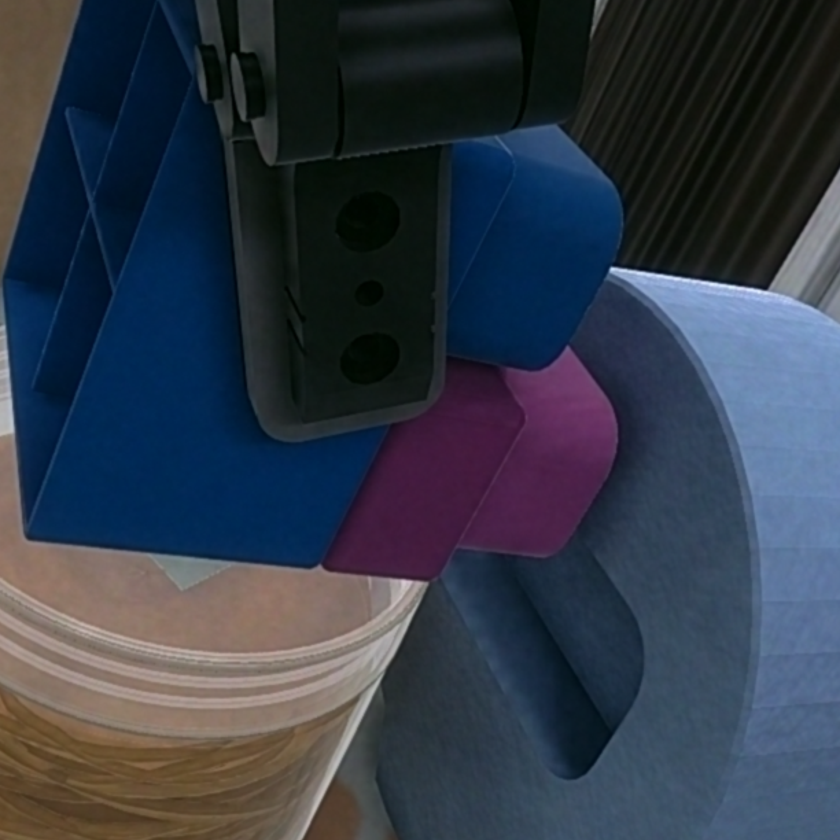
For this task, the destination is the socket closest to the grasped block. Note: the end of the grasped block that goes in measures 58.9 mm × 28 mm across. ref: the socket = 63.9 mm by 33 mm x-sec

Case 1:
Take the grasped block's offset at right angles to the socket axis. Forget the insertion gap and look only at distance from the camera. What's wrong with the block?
Too close to the camera.
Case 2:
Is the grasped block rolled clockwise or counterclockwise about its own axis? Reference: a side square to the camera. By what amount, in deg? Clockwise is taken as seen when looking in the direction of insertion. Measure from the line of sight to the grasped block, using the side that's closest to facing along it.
clockwise, 29 degrees
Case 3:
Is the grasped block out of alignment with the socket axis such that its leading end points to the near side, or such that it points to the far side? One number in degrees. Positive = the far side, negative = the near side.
0
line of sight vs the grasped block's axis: 57 degrees
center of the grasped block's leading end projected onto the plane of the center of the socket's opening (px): (537, 394)
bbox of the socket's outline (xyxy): [424, 411, 643, 780]
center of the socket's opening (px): (519, 582)
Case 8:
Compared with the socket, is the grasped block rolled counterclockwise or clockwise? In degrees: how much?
counterclockwise, 1 degree
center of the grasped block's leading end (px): (512, 392)
